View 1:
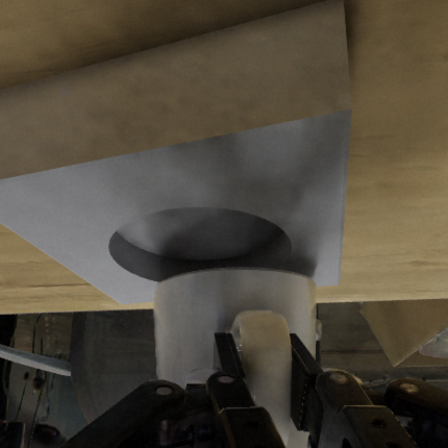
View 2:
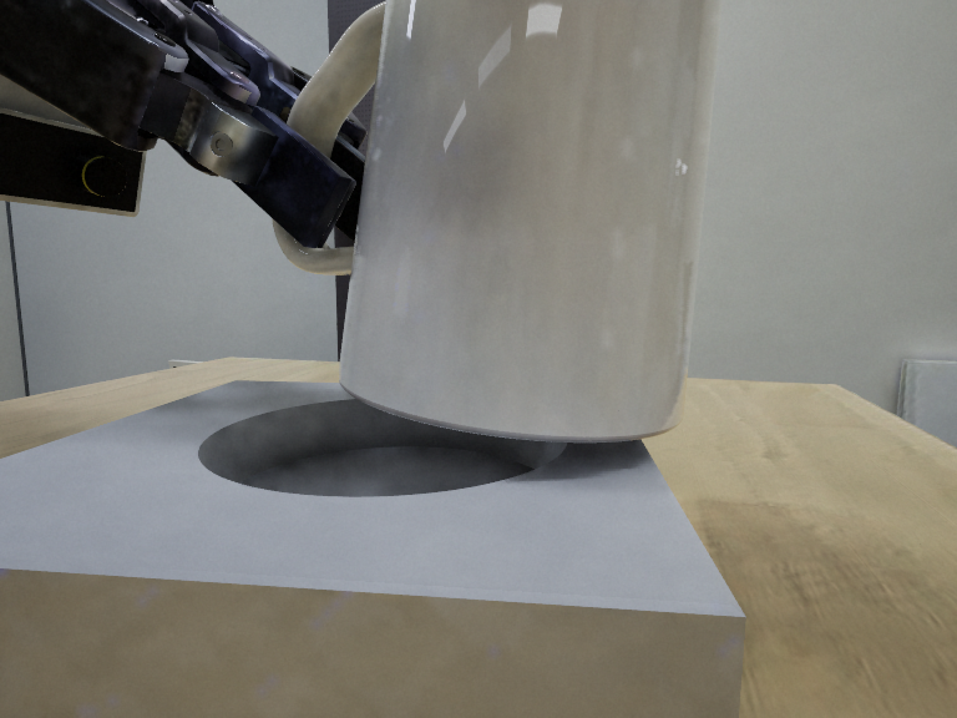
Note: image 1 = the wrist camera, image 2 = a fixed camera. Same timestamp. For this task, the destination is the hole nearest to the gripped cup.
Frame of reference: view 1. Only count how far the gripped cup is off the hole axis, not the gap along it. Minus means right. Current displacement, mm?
-16 mm

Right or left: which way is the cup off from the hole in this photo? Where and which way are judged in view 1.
It's off to the right.

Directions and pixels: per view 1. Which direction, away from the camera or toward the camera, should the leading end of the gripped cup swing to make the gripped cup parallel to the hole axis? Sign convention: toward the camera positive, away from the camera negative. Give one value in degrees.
-6

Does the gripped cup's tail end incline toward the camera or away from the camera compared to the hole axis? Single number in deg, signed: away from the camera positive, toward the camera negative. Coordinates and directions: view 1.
6

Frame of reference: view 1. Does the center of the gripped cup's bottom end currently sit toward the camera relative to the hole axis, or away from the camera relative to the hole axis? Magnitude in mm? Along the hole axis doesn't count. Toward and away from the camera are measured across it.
25 mm away

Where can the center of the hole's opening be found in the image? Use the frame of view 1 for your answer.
(199, 254)

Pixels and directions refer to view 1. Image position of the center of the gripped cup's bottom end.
(233, 290)

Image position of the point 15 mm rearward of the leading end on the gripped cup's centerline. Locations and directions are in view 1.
(233, 318)

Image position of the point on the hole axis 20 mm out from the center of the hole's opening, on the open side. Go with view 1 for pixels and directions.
(199, 295)

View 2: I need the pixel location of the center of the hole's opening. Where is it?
(391, 432)

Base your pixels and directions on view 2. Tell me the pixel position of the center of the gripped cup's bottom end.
(508, 391)

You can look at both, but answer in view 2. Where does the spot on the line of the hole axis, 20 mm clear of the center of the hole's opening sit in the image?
(389, 351)

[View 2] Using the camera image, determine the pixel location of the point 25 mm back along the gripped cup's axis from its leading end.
(519, 293)

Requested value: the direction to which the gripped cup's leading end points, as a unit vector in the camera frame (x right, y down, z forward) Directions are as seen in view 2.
[-0.10, 0.98, 0.16]

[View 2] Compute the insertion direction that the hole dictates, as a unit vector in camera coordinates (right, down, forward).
[0.00, 0.99, 0.14]

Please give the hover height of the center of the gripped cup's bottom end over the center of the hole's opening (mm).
9

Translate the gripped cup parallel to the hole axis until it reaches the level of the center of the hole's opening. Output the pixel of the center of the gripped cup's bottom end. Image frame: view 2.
(507, 425)

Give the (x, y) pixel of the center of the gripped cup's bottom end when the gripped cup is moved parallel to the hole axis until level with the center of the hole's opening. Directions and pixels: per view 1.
(232, 274)

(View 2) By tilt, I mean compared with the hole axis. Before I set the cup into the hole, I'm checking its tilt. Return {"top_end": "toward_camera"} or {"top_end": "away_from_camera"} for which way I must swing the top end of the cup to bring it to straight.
{"top_end": "away_from_camera"}
